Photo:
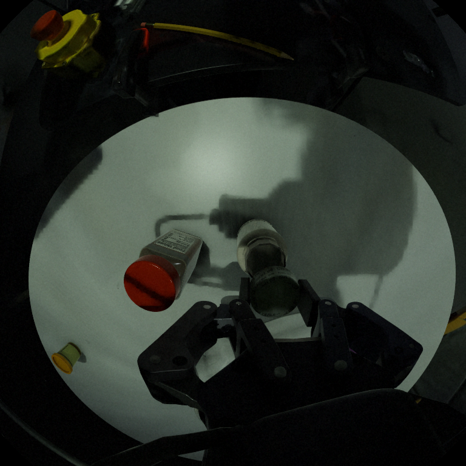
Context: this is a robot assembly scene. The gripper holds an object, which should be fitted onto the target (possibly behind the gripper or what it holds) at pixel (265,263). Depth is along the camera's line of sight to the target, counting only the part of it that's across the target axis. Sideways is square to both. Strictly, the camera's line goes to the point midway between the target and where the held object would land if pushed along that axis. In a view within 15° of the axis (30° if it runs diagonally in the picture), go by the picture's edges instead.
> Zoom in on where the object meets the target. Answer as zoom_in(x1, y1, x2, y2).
zoom_in(210, 210, 340, 340)
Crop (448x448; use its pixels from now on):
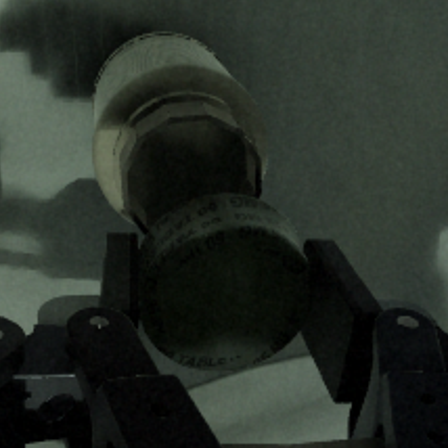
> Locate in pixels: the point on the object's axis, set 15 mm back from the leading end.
(228, 305)
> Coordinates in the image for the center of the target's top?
(192, 183)
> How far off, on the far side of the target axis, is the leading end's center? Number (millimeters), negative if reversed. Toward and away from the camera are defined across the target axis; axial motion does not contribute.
19.7
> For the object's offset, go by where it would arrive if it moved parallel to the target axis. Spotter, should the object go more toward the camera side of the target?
Yes
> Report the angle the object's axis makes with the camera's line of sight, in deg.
33°
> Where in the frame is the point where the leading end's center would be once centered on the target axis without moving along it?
(196, 194)
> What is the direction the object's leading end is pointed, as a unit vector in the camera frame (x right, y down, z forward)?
[0.04, -0.30, 0.95]
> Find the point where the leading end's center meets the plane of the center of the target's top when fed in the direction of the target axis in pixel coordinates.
(214, 255)
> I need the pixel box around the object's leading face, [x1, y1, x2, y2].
[134, 193, 301, 335]
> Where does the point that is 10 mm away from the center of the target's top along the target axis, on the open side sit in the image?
(198, 199)
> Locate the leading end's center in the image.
(219, 268)
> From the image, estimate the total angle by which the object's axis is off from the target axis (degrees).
5°
